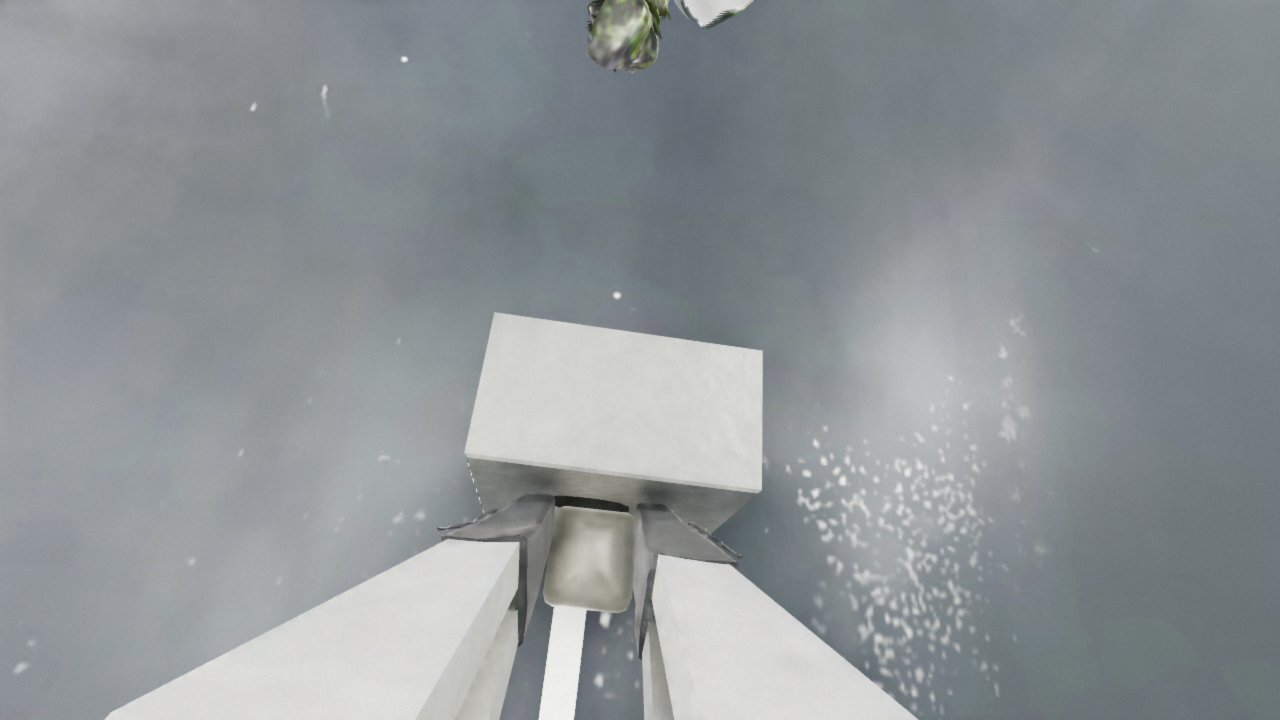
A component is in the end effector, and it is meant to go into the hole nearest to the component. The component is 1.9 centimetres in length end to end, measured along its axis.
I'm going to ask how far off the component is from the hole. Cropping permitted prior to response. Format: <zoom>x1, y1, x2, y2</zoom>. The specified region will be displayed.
<zoom>470, 430, 680, 640</zoom>
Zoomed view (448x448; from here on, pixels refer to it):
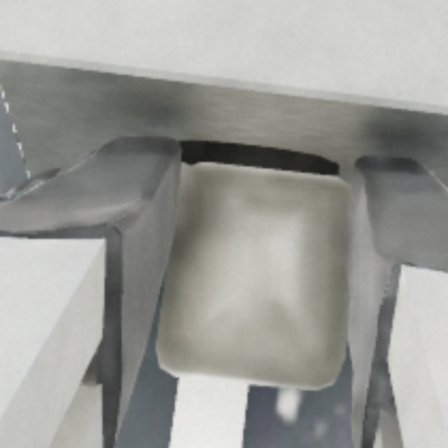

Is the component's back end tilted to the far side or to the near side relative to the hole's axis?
Near side

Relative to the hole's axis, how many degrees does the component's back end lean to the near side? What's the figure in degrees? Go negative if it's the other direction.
6

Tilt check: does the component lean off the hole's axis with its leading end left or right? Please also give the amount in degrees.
Left, 1 deg

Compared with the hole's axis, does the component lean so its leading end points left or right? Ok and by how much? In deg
Left, 1 deg

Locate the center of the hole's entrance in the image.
[250, 160]

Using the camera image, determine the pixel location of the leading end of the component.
[268, 175]

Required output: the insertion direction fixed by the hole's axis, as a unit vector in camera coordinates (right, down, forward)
[0.09, -0.89, 0.45]

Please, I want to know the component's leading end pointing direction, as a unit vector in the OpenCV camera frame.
[0.06, -0.84, 0.54]

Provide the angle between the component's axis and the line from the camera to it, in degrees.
71 deg

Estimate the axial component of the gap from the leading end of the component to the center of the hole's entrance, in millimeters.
1.4 mm

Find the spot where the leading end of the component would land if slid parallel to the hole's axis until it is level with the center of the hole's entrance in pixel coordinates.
[269, 162]
